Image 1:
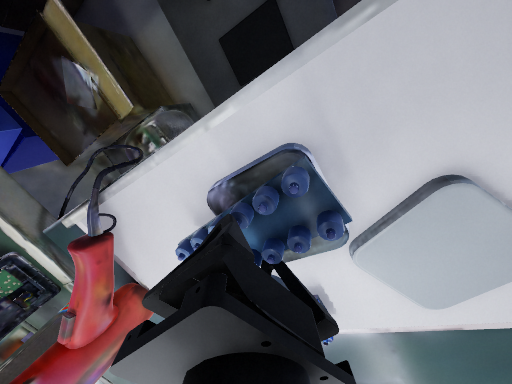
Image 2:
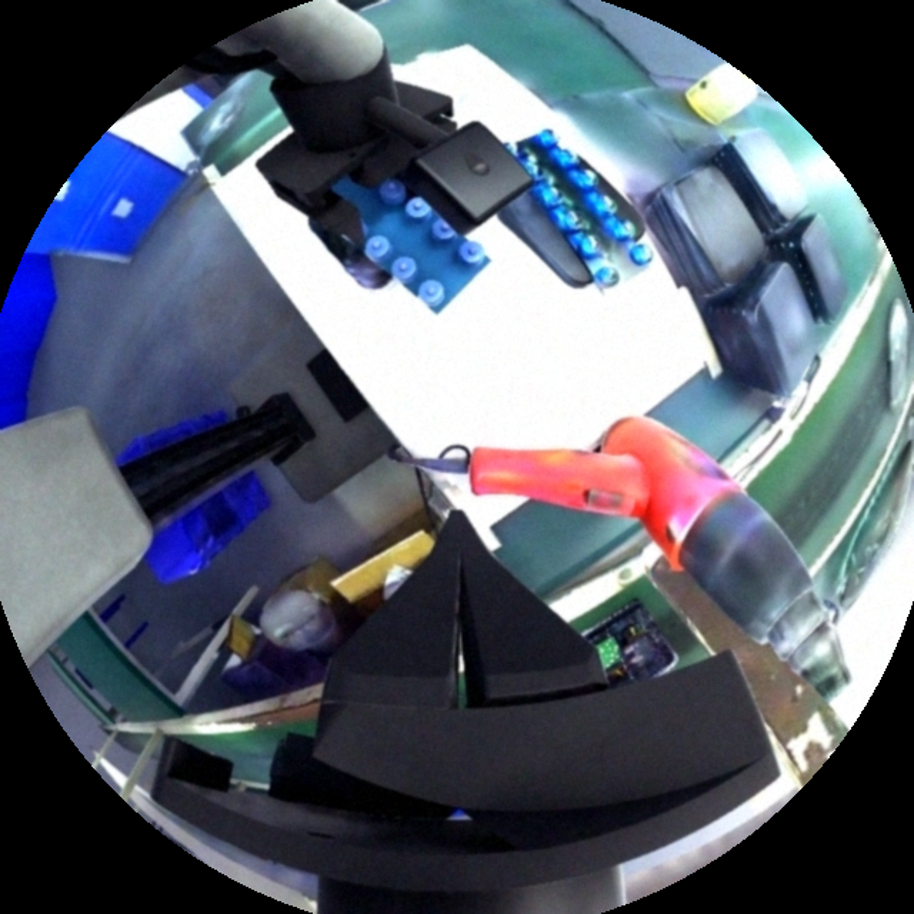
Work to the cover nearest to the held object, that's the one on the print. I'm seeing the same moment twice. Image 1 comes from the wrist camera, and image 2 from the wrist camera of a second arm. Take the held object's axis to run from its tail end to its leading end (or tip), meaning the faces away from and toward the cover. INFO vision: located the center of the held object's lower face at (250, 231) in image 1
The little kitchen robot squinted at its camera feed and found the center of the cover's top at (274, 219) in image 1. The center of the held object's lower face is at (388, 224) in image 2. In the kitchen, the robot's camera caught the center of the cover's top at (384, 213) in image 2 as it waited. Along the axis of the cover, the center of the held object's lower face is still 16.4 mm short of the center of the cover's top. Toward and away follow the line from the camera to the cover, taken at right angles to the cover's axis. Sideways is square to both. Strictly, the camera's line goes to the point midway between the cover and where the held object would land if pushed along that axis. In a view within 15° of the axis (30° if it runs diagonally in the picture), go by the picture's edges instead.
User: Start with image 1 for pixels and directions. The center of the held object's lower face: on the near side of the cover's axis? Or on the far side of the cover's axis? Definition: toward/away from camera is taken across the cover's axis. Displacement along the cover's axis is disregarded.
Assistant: far side

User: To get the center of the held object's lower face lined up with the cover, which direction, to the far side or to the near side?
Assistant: near side

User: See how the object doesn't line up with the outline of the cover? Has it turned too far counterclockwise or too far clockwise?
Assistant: counterclockwise

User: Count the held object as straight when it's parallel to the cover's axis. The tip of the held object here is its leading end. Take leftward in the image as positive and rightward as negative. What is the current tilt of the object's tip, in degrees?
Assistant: -2°

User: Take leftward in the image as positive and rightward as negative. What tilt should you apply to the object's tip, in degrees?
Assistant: 2°
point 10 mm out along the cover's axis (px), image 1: (272, 225)
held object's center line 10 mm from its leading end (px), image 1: (247, 237)
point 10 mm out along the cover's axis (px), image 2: (382, 208)
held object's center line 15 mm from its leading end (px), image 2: (385, 218)
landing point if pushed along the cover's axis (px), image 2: (391, 231)
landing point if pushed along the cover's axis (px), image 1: (254, 221)
